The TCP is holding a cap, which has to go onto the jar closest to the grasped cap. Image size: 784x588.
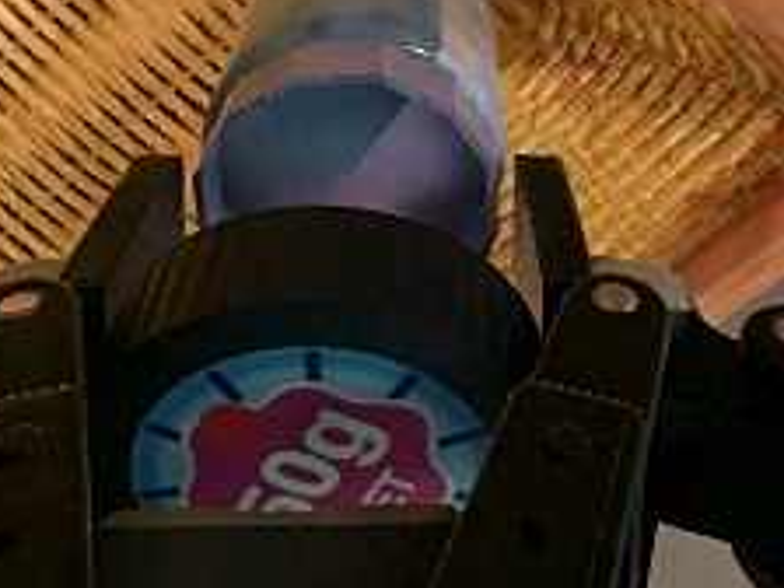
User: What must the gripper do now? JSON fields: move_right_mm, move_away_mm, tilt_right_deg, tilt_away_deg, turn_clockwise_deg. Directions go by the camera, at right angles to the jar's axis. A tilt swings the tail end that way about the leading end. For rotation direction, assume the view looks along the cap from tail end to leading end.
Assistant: {"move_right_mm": -0.4, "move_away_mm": -0.5, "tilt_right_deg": -1, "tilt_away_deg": -5, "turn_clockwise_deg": 0}
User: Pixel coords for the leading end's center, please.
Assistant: (327, 372)
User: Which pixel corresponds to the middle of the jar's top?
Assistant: (347, 208)
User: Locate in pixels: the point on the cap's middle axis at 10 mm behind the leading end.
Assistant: (318, 449)
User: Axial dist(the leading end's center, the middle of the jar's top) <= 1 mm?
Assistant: no
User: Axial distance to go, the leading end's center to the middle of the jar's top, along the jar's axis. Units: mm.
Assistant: 29.6 mm
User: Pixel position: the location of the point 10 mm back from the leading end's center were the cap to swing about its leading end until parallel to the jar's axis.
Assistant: (317, 444)
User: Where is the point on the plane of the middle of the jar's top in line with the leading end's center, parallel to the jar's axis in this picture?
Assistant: (349, 211)
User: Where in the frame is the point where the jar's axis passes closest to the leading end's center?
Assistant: (325, 368)
